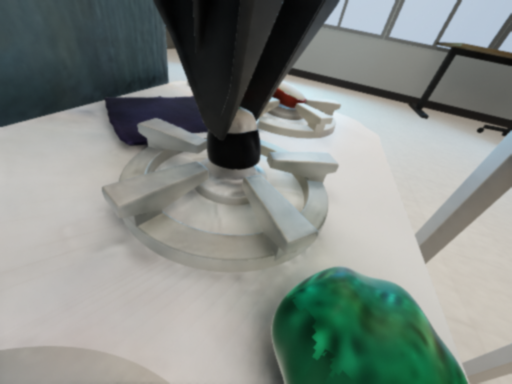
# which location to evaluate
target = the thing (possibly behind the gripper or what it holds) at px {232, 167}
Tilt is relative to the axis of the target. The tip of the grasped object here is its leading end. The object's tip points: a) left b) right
b

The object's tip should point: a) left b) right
a

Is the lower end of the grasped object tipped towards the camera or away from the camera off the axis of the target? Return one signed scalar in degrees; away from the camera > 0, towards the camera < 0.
-9

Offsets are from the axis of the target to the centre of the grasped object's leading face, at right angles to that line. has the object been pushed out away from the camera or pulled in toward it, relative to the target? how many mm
pulled in toward the camera, 6.3 mm

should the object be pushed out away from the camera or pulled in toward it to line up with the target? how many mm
pushed out away from the camera, 6.3 mm
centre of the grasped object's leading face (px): [232, 158]
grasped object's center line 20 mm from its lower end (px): [232, 124]
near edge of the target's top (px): [230, 184]
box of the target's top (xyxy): [204, 154, 259, 184]
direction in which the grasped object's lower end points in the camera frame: [-0.05, 0.86, 0.50]
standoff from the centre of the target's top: 10.3 mm
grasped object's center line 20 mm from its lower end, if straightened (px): [236, 126]
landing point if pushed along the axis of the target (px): [231, 173]
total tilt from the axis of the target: 10°
